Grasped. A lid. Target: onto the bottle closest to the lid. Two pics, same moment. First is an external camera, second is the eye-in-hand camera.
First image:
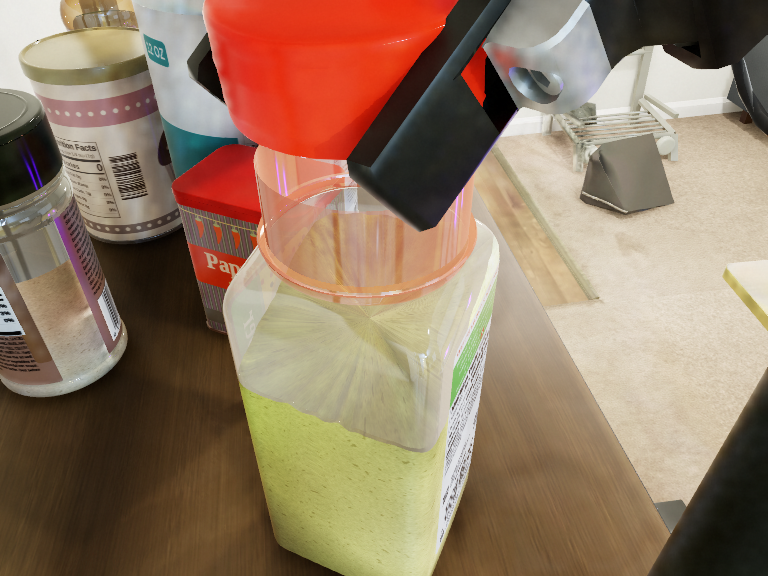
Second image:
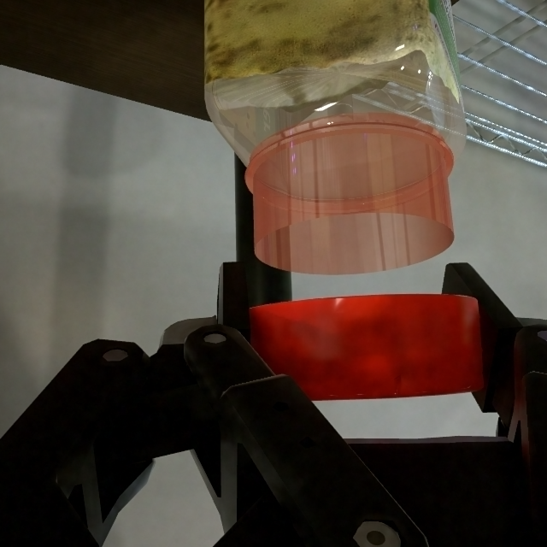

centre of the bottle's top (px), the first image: x=367, y=222
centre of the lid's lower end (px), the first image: x=364, y=85
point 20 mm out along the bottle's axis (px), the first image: x=365, y=145
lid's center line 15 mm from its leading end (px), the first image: x=355, y=9
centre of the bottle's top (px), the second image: x=347, y=179
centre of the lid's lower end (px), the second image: x=356, y=307
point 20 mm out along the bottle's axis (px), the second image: x=353, y=254
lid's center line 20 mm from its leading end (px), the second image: x=361, y=392
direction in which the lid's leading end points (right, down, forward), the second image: [-0.04, -0.99, 0.15]
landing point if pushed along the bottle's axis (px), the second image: x=347, y=179
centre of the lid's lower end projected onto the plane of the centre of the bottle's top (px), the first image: x=367, y=222
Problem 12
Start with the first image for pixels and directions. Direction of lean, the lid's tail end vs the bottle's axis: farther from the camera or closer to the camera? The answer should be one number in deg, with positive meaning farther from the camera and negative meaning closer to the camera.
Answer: -5
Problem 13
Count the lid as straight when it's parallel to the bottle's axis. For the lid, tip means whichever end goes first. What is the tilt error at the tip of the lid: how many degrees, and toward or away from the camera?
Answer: 5° away from the camera
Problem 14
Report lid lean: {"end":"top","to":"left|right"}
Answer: {"end":"top","to":"left"}
